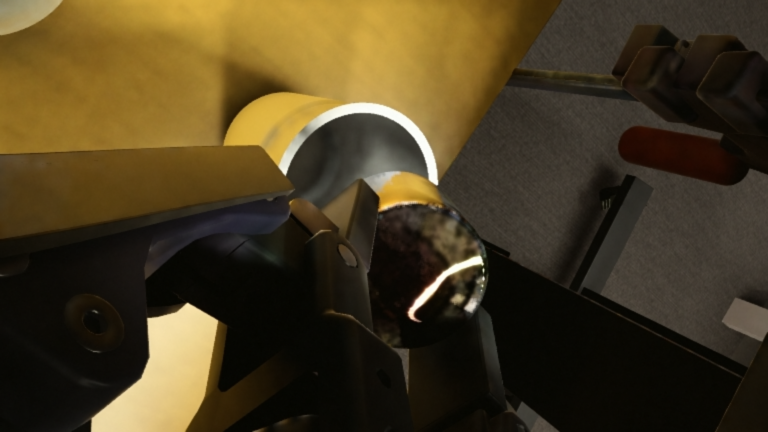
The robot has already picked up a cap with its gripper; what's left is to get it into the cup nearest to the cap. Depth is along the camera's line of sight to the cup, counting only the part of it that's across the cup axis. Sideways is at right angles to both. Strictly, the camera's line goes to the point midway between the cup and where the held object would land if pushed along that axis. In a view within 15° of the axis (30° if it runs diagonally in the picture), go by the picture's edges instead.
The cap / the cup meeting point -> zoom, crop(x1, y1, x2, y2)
crop(130, 0, 510, 380)
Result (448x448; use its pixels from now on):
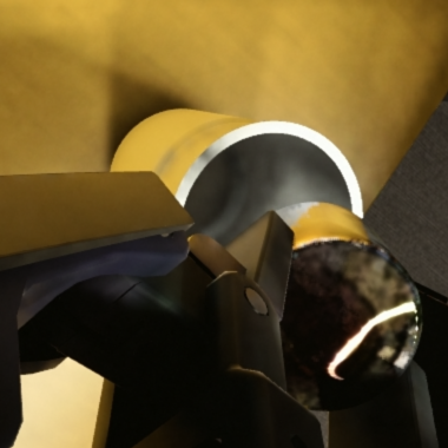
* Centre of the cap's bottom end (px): (310, 278)
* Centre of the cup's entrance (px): (269, 227)
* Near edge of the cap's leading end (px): (244, 237)
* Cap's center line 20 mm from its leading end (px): (323, 312)
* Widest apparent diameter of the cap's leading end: 160 px
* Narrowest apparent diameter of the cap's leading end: 147 px
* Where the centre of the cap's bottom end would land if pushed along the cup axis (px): (255, 246)
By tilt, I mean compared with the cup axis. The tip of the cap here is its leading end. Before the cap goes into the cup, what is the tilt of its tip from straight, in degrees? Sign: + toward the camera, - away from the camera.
-15°
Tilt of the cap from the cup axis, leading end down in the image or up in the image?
Up
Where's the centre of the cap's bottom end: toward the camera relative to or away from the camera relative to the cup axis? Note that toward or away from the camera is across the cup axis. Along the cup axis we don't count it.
Toward
